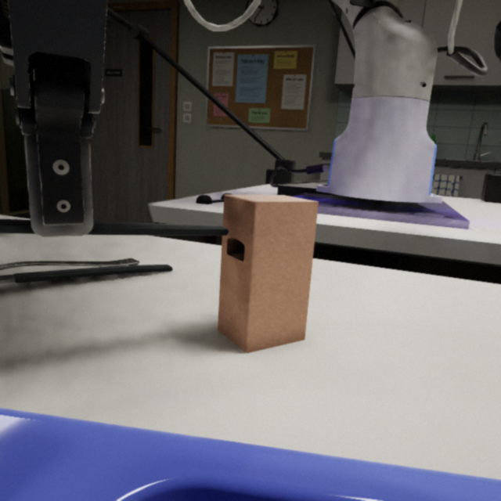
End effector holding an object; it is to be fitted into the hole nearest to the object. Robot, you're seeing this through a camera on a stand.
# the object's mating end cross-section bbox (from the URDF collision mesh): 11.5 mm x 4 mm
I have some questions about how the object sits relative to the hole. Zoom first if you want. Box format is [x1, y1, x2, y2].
[150, 170, 280, 300]
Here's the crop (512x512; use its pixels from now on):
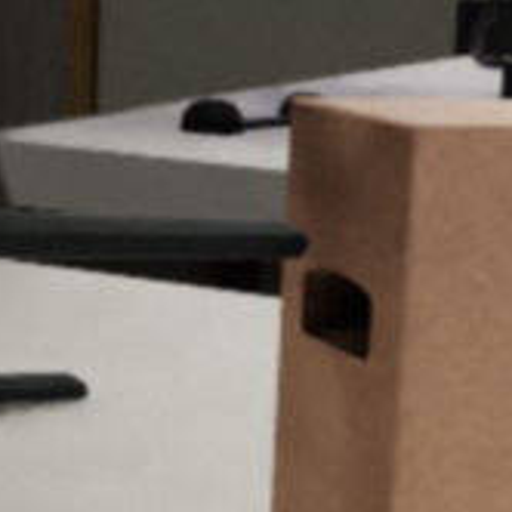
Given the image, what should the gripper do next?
Tilt the object's rear end 4° down in the image and 3° toward the camera, pivoting on its leading end. Move the object 9.5 mm down in the image. Then push it straight in.
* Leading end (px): (296, 237)
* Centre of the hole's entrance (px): (335, 309)
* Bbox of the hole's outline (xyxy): [301, 268, 371, 361]
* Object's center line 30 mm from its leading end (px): (65, 232)
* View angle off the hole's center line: 60°
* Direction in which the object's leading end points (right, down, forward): [0.88, 0.00, 0.48]
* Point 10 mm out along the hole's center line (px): (266, 315)
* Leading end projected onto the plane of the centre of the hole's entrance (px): (326, 236)
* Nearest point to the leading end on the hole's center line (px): (305, 312)
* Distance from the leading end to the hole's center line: 9.6 mm
